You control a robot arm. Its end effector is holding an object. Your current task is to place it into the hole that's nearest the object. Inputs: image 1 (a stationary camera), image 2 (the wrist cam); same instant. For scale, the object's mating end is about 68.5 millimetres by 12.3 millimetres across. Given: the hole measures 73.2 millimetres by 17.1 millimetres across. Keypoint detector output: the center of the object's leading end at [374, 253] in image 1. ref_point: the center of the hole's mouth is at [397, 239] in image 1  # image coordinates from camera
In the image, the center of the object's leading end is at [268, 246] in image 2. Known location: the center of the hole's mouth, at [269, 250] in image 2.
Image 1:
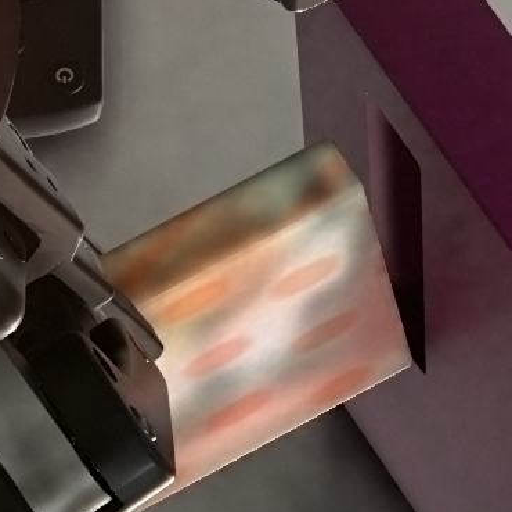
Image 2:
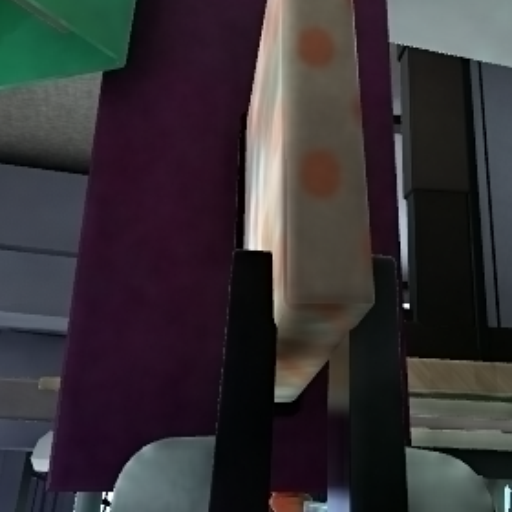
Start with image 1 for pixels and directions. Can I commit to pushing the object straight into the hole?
Not yet. Tilt the object's back end 7° closer to the camera, pivoting on its leading end. Then push it straight in.
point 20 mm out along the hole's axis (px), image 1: [294, 294]
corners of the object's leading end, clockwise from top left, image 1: [328, 130], [365, 186], [416, 365], [382, 314]
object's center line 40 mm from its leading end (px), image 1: [166, 370]
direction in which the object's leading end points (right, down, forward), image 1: [0.85, -0.49, 0.17]
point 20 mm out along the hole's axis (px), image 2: [272, 232]
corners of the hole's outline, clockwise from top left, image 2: [240, 110], [304, 113], [303, 417], [227, 416]
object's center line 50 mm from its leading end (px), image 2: [288, 157]
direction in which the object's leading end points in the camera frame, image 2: [-0.10, 0.53, 0.84]
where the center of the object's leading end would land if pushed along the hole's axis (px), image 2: [268, 250]
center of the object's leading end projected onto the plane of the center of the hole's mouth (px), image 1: [398, 240]
